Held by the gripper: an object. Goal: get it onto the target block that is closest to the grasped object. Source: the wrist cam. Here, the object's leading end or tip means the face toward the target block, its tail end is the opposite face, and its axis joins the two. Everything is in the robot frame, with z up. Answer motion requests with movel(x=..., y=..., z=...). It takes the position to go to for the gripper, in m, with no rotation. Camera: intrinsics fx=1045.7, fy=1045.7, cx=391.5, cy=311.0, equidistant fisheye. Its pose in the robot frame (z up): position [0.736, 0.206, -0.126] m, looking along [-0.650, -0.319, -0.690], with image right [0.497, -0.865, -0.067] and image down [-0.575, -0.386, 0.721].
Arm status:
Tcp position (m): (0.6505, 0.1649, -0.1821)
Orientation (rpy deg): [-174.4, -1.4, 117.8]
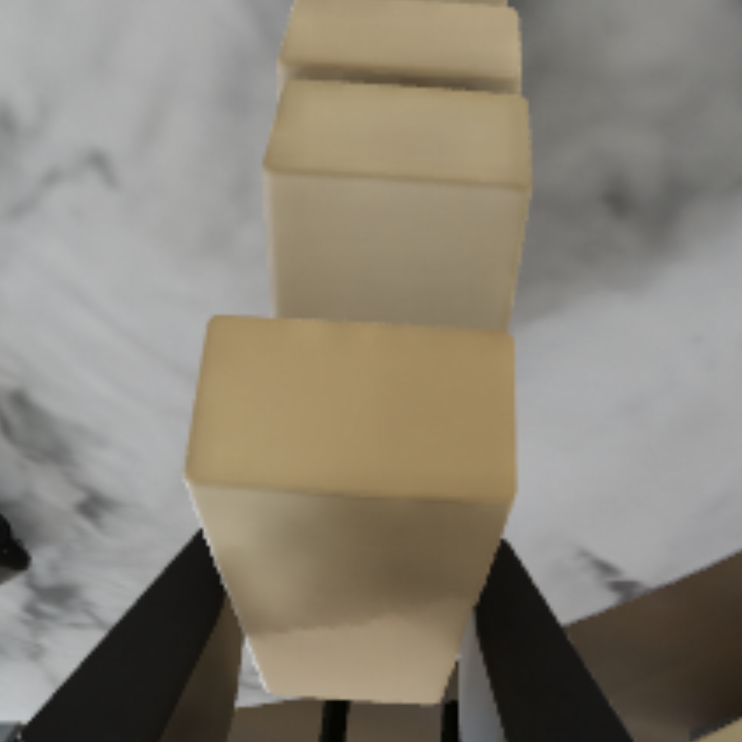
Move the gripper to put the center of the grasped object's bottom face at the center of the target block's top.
movel(x=0.6488, y=0.1619, z=-0.1950)
